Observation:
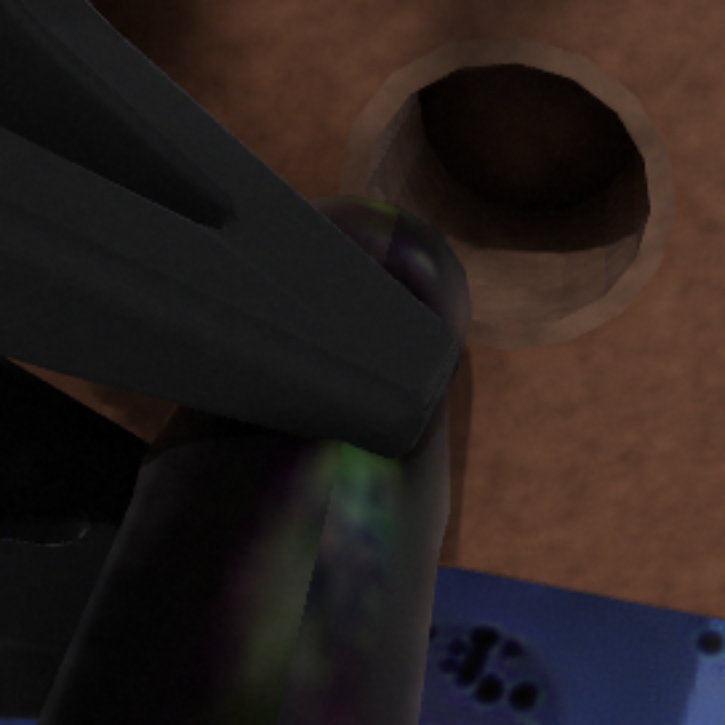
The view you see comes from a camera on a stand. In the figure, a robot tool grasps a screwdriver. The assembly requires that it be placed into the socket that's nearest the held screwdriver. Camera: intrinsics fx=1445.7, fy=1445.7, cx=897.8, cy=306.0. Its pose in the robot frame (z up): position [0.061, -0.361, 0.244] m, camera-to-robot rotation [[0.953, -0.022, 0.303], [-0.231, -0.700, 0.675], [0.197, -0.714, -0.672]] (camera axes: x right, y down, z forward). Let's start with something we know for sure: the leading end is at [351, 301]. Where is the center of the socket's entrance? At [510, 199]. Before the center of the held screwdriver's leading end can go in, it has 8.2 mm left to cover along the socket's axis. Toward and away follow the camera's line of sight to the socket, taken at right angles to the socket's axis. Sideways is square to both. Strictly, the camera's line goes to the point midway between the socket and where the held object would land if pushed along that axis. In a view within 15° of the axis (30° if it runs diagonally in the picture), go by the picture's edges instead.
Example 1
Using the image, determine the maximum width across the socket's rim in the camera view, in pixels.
286 px
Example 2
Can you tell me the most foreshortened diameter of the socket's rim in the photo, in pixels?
259 px
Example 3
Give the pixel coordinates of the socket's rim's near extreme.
[559, 73]
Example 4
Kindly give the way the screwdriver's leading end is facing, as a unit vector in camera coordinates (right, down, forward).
[-0.24, -0.37, 0.90]
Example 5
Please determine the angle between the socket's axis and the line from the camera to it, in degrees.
18 degrees
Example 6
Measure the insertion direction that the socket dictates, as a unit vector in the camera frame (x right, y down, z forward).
[-0.17, -0.36, 0.92]
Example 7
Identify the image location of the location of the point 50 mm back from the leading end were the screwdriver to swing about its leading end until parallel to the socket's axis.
[171, 669]
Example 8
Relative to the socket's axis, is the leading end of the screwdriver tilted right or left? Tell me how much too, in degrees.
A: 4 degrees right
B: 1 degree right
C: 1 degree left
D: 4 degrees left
D
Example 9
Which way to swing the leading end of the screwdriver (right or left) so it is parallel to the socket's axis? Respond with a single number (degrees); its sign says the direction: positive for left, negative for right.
-4
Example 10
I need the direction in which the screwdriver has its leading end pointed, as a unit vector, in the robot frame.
[0.05, 0.92, -0.39]
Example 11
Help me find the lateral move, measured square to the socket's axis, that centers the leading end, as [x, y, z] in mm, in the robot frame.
[11.7, 1.2, 6.5]
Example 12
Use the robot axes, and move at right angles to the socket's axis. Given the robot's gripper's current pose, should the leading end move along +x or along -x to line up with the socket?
+x
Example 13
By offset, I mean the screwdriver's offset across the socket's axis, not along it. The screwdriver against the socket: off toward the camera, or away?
away
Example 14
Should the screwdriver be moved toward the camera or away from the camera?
toward the camera
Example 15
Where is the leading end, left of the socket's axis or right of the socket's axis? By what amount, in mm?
Left, 9 mm
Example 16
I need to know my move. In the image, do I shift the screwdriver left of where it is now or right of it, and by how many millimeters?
Right of it, 9 mm
